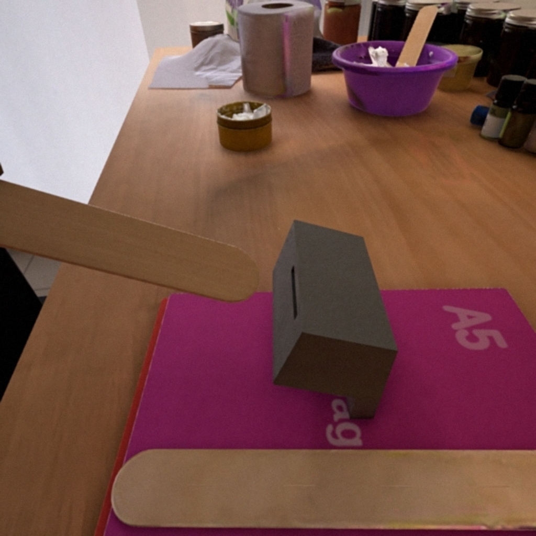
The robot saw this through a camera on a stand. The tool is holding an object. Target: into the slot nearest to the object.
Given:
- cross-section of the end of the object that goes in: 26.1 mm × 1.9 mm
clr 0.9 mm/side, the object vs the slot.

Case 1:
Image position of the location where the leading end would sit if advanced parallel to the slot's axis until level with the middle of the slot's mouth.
(292, 288)
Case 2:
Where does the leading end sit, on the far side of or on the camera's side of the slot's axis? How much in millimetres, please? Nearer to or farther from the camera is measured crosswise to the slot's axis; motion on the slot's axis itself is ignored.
far side, 3.3 mm
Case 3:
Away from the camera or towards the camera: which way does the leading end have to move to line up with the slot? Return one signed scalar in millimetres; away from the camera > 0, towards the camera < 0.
-3.3
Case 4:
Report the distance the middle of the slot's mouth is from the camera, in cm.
14.5 cm
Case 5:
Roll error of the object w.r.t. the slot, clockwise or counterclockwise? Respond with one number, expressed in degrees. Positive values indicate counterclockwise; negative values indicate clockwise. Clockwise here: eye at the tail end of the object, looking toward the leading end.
-12
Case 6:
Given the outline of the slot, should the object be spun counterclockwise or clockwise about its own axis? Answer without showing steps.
counterclockwise
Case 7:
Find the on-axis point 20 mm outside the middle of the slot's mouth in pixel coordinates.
(244, 280)
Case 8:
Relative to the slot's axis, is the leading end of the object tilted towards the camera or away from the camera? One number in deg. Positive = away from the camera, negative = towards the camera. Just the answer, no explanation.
3
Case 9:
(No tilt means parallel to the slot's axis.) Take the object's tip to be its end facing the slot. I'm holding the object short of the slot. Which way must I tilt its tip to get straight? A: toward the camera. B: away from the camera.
A
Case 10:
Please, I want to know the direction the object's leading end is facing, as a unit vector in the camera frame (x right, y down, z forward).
[0.93, 0.27, 0.24]
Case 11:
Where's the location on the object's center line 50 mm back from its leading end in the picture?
(129, 245)
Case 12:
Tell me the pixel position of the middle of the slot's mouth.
(294, 291)
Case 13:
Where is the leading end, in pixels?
(259, 281)
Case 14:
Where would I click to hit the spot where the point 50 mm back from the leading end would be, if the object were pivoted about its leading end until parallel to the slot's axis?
(128, 252)
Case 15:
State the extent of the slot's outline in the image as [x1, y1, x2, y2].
[291, 264, 297, 321]
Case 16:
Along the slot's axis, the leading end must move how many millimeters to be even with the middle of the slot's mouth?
13.9 mm
